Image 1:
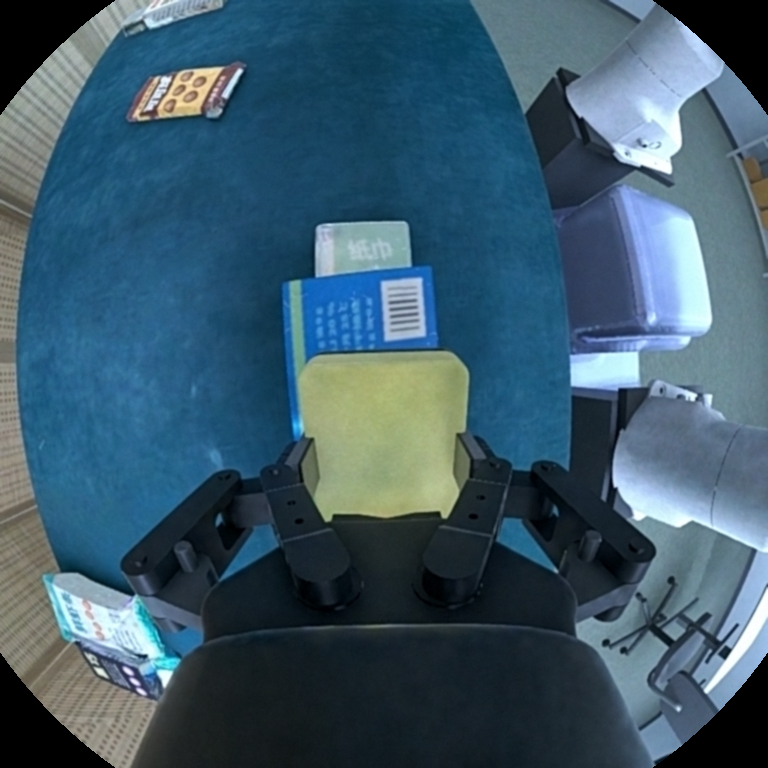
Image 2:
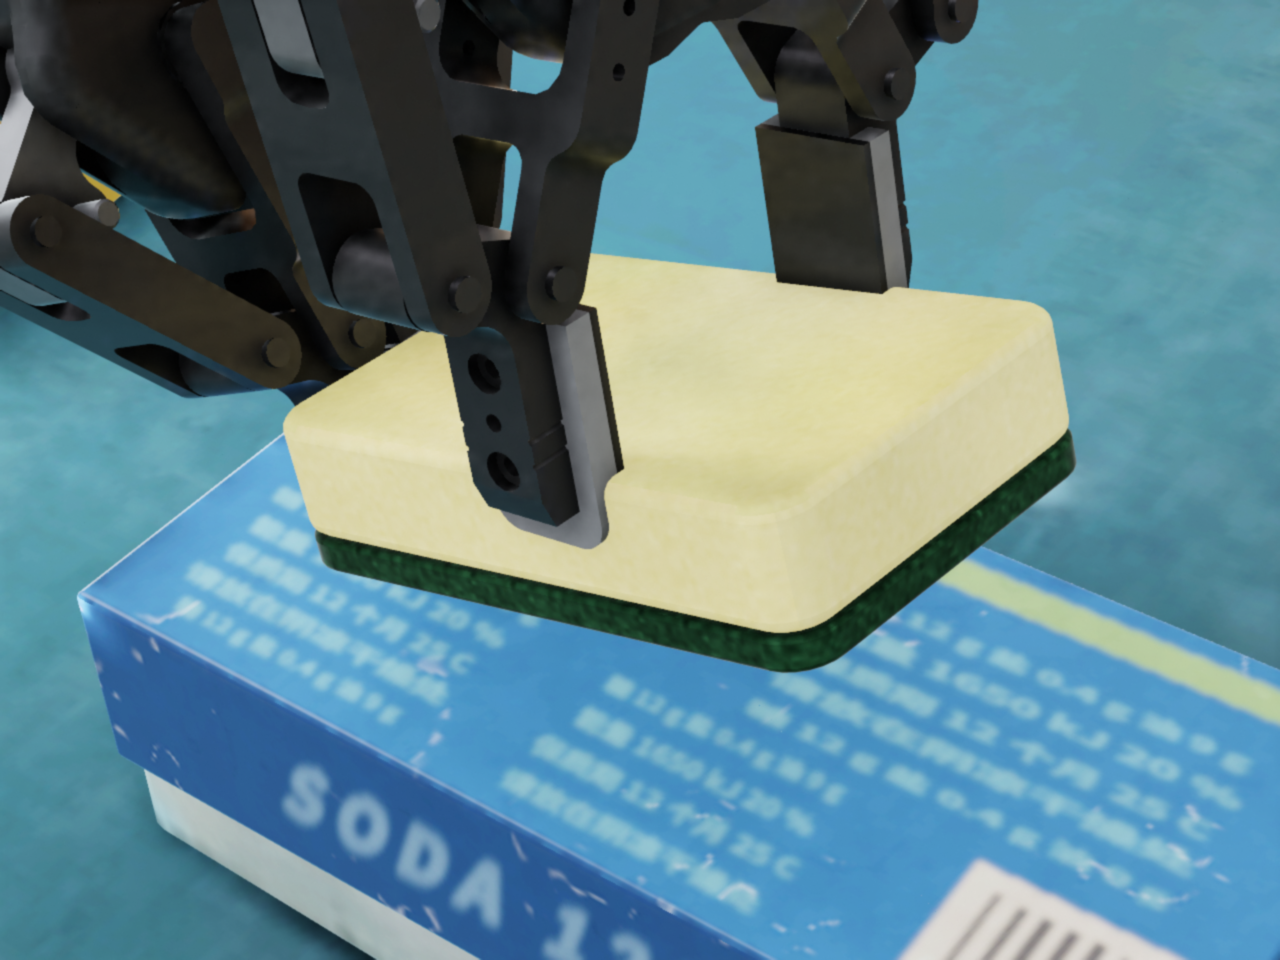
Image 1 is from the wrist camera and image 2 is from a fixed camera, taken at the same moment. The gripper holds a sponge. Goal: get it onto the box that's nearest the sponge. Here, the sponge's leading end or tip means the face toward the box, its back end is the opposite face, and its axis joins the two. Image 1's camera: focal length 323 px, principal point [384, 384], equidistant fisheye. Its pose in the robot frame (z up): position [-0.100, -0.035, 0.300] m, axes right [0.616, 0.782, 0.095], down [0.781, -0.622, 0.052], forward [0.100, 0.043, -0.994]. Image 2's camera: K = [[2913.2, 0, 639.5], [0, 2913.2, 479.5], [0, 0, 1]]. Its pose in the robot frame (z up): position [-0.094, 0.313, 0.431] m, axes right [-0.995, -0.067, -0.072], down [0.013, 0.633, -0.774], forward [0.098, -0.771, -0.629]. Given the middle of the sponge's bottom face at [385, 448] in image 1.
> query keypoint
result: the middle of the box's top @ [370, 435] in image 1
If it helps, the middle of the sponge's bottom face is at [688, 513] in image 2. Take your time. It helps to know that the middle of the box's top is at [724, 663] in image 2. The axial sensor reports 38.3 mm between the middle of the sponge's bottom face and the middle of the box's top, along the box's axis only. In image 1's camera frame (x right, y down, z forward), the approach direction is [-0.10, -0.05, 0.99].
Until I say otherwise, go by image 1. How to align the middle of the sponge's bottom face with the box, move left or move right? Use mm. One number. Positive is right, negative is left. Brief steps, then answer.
Leading end at [385, 448], box at [370, 435]
Gap along the axis ≈ 38.3 mm
Pushed straight on, it lands at [379, 434]
Its miss has a component of 9.8 px right
Scale that way ≈ 1.51 px/mm
Offset = 9.8 / 1.51 = 6.5 mm
Final answer: -6.5
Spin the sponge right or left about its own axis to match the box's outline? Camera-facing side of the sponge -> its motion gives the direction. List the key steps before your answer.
Across its leading end, its midline runs from [319, 449] to [451, 445]
Matched to the box, that would run from [319, 451] to [451, 443]
So it's rolled about 2° right
Final answer: left
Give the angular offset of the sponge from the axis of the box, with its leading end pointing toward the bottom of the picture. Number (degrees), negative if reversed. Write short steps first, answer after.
Leading end at [385, 448]
20 mm back along its center line: [386, 469]
If it were straight, that would be at [389, 458]
The difference has a component of 10.6 px toward the bottom of the picture
At about 1.94 px/mm, that's 10.6 / 1.94 = 5.5 mm
Its back end leans asin(5.5 / 20) = 16° that way, so its leading end points toward the top of the picture
Final answer: -16
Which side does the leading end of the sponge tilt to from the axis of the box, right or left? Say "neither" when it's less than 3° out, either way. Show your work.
Leading end at [385, 448]
20 mm back along its center line: [386, 469]
If it were straight, that would be at [389, 458]
The difference has a component of 3.3 px left
At about 2.04 px/mm, that's 3.3 / 2.04 = 1.6 mm
Its back end leans asin(1.6 / 20) = 5° that way, so its leading end points right
Final answer: right
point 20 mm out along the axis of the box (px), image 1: [371, 442]
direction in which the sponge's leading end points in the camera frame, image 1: [-0.01, -0.32, 0.95]
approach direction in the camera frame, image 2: [0.07, 0.77, 0.63]
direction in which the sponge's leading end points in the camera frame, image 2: [0.22, 0.89, 0.41]
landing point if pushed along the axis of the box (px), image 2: [702, 685]
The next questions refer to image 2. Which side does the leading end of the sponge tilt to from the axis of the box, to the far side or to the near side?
near side
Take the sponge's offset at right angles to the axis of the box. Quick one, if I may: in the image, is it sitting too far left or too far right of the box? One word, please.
left
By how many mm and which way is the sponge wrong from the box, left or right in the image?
4.1 mm left
